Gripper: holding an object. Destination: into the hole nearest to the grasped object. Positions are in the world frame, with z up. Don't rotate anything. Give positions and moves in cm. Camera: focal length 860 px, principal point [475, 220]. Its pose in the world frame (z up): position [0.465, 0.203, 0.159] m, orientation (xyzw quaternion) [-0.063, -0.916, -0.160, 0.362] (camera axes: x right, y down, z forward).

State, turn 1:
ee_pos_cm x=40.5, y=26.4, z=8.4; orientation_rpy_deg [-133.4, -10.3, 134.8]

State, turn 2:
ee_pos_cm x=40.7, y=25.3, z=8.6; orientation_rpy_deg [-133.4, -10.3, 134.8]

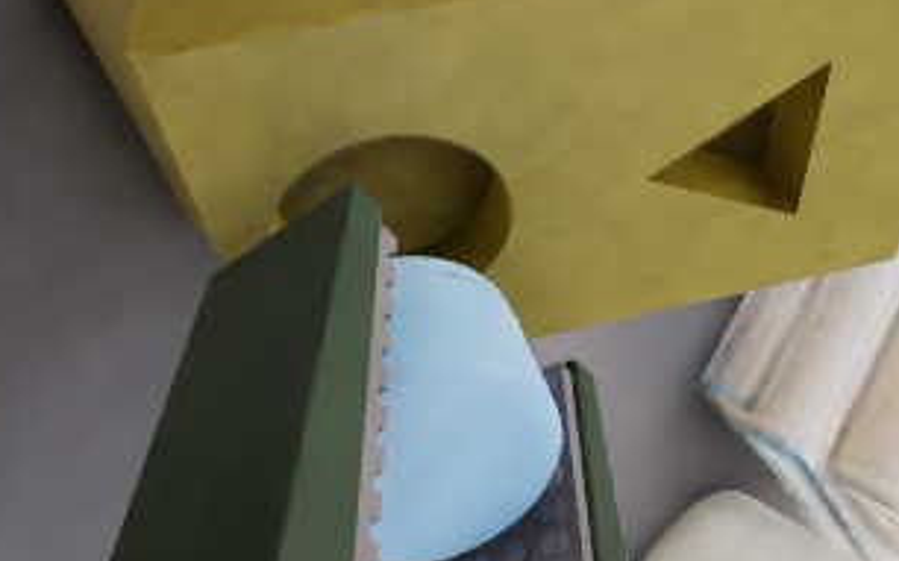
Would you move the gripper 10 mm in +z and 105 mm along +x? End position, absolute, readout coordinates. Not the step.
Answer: x=51.2, y=25.3, z=9.6
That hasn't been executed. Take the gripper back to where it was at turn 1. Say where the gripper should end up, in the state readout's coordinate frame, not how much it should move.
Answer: x=40.5, y=26.4, z=8.4
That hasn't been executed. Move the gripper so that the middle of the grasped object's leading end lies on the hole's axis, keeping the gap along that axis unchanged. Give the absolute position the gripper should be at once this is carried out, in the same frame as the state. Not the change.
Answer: x=40.6, y=24.8, z=8.9
